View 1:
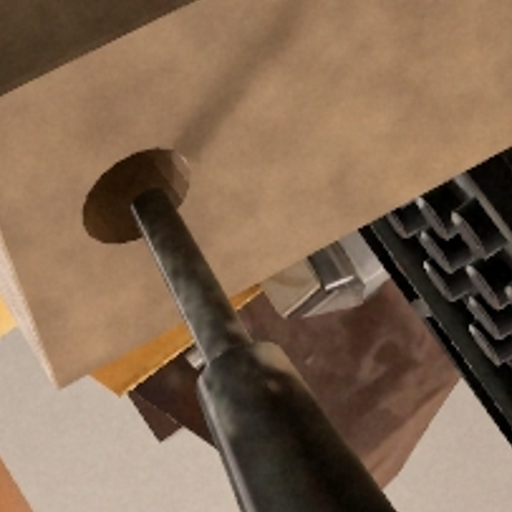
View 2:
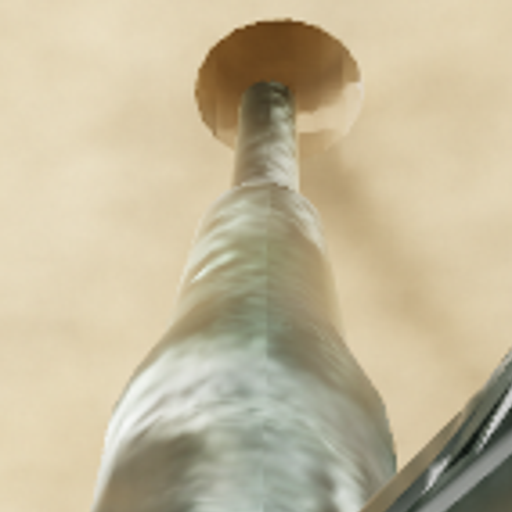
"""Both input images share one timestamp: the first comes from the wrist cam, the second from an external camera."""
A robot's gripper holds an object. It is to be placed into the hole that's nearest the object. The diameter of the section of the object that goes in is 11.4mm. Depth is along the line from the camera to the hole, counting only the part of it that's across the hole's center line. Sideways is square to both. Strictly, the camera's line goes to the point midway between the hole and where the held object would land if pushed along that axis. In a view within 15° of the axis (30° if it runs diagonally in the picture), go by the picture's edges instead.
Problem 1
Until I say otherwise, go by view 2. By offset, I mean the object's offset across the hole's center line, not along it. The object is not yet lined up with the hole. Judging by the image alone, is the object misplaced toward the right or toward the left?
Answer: Toward the left
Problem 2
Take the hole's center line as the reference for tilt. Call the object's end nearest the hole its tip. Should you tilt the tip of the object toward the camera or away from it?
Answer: toward
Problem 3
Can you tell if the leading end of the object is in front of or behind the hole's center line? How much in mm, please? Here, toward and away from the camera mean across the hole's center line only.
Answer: Behind, 0.8 mm
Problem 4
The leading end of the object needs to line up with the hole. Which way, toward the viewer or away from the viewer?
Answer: Toward
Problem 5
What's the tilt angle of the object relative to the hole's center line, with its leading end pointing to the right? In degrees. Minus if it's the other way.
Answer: 2
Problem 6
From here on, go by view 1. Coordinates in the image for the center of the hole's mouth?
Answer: [137, 197]
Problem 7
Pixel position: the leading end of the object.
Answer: [149, 202]
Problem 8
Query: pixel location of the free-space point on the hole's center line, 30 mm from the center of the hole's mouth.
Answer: [287, 401]
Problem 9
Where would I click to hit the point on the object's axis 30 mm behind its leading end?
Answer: [270, 430]
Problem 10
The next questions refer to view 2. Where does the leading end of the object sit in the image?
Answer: [268, 106]
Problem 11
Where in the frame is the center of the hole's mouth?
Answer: [279, 91]
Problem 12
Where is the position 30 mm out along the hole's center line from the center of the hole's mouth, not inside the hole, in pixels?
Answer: [284, 311]
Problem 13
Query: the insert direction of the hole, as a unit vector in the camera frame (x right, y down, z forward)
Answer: [0.06, -0.48, 0.88]
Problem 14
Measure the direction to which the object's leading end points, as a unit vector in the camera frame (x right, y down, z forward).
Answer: [0.09, -0.37, 0.92]
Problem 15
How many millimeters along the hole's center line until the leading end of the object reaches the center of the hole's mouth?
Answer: 0.9 mm
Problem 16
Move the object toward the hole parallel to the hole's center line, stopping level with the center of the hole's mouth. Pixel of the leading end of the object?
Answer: [268, 100]
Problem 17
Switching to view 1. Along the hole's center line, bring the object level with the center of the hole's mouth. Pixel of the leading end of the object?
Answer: [145, 197]
